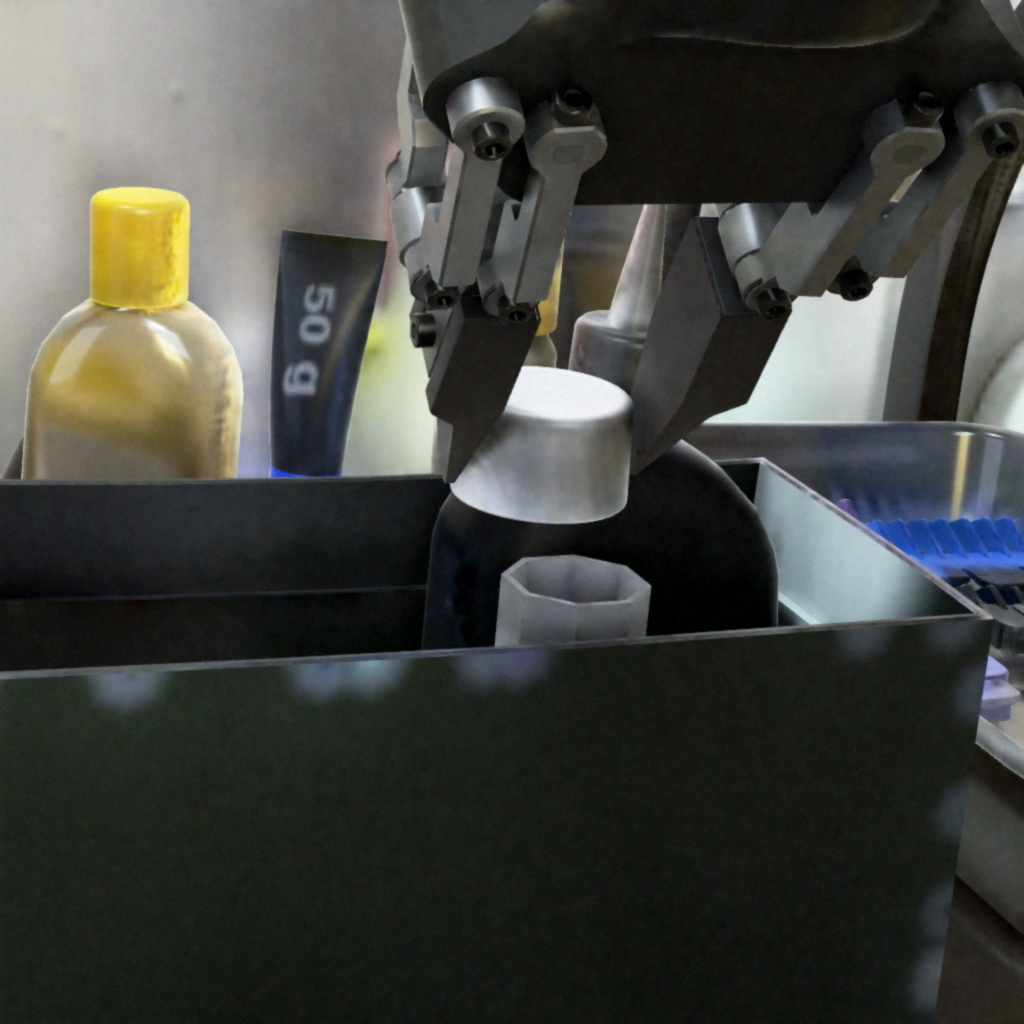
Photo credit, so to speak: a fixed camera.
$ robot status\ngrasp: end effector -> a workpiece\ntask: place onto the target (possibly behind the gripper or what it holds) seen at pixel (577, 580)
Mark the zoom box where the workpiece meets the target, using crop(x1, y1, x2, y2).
crop(340, 290, 740, 690)
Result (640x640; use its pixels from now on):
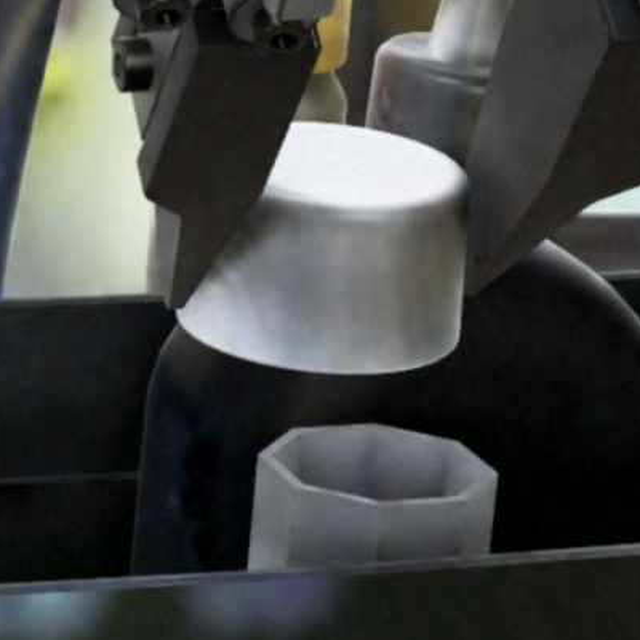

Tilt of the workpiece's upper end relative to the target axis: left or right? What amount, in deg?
0.4° left

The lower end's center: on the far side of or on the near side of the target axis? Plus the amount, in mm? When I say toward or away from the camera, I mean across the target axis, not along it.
4 mm to the near side

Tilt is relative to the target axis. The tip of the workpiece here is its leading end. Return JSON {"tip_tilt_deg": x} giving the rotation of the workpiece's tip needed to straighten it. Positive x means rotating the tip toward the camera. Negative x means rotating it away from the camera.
{"tip_tilt_deg": 1.8}

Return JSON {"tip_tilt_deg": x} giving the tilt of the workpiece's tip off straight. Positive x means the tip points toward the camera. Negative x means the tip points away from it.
{"tip_tilt_deg": -1.8}

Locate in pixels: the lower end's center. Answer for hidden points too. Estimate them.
(318, 324)

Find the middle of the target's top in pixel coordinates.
(380, 464)

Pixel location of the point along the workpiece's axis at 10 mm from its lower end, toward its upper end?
(325, 240)

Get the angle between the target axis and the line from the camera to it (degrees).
70.1

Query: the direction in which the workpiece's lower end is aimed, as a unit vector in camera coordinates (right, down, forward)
[-0.08, 0.93, 0.35]

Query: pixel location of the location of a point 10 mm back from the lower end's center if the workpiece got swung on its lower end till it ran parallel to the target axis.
(326, 239)

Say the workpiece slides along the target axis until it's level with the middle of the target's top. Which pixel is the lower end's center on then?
(304, 467)
